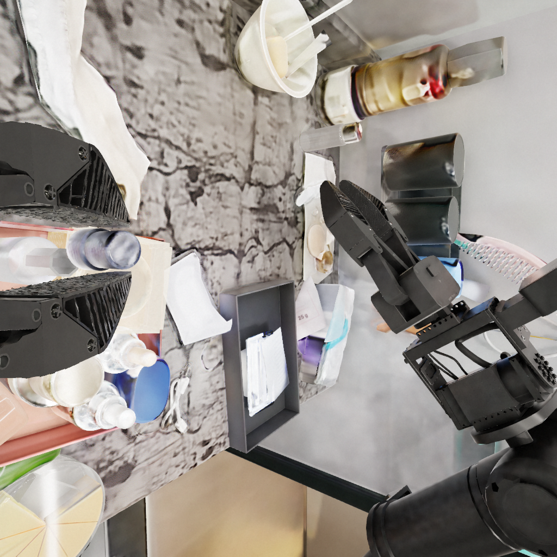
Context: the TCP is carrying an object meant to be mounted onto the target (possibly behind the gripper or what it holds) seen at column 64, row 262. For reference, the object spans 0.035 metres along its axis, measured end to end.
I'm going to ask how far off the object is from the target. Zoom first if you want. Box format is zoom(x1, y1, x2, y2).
zoom(30, 170, 170, 310)
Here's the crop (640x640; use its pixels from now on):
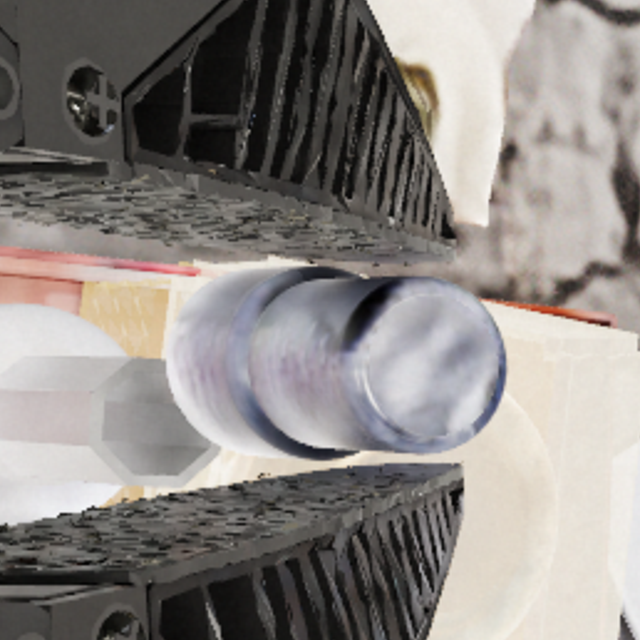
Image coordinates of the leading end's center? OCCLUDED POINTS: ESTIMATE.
[263, 362]
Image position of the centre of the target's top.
[158, 422]
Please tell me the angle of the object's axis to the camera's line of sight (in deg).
26°
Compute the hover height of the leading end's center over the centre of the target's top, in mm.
22 mm
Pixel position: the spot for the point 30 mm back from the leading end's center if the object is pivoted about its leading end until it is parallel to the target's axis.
[413, 363]
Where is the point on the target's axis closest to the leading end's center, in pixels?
[250, 427]
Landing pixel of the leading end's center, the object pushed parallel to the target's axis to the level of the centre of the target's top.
[171, 362]
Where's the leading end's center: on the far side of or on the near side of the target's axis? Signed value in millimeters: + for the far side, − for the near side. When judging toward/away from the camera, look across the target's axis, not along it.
1
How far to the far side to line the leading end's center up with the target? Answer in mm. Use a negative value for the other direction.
-1
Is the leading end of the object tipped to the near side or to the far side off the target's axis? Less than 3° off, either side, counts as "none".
none
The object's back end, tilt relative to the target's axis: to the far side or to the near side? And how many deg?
near side, 1°
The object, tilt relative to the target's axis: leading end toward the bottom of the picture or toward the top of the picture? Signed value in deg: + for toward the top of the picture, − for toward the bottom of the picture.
0
